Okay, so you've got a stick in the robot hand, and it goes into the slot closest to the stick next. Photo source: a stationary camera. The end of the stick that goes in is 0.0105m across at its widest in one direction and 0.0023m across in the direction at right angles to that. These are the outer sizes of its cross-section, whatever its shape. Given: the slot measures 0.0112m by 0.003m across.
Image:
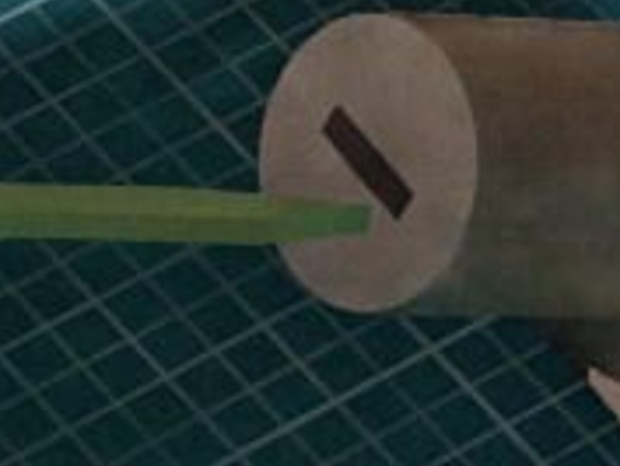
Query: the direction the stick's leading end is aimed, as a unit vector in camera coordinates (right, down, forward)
[0.77, 0.01, 0.63]
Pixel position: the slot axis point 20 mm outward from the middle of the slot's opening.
[191, 157]
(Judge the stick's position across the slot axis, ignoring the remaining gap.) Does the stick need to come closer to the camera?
No.
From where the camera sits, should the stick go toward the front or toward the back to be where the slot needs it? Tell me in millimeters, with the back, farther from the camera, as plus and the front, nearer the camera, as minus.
+2 mm
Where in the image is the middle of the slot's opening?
[366, 162]
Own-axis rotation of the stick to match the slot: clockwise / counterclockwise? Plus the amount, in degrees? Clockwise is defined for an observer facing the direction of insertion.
27° clockwise
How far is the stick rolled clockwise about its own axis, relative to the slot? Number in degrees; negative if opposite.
-27
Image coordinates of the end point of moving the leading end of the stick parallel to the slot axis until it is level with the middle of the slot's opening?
[382, 218]
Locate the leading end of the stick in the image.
[367, 218]
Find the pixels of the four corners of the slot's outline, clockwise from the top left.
[337, 102], [415, 194], [396, 223], [319, 130]
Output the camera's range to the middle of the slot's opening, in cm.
71.7 cm
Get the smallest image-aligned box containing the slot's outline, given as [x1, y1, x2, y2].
[319, 102, 415, 223]
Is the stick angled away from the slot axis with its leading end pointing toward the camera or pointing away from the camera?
Toward
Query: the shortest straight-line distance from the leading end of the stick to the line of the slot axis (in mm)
5
